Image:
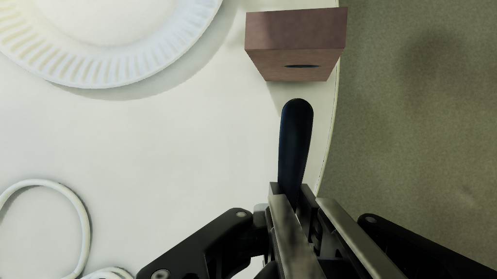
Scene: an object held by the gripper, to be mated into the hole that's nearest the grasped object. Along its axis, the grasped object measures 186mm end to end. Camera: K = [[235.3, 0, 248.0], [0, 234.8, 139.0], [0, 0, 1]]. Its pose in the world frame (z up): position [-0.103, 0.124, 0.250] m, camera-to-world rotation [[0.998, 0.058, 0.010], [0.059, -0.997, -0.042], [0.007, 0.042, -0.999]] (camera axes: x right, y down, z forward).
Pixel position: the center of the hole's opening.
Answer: [301, 66]

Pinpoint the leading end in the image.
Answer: [298, 98]

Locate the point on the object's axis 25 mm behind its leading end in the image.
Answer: [294, 137]

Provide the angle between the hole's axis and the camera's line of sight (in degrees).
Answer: 74.8

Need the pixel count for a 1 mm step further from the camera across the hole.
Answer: 0.4

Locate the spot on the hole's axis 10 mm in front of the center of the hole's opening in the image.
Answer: [300, 81]

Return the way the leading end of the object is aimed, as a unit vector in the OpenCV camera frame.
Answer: [0.06, -0.98, -0.21]

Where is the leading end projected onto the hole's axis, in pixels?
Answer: [299, 100]

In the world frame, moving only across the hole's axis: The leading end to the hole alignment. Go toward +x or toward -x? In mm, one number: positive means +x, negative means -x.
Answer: 3

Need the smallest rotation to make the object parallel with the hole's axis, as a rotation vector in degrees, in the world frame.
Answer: [-10, 0, 1]

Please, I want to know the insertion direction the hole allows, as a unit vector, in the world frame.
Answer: [-0.01, 1.00, 0.00]

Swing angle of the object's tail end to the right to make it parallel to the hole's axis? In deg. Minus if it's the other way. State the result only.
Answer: 2.6

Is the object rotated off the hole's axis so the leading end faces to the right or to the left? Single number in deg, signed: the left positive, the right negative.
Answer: -2.6

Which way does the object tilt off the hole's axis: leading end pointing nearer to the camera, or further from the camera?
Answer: Nearer

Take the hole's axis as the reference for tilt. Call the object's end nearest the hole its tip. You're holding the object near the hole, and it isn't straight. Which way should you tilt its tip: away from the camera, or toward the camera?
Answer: away

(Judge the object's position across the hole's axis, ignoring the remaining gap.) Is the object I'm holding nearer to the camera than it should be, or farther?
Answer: It's nearer than it should be.

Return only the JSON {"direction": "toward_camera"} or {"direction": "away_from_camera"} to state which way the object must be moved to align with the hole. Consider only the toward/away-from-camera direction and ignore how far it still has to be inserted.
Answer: {"direction": "away_from_camera"}

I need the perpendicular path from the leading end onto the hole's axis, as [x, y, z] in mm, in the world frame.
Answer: [2.7, 0.0, -10.2]

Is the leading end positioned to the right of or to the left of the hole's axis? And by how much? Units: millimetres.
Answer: 0 mm
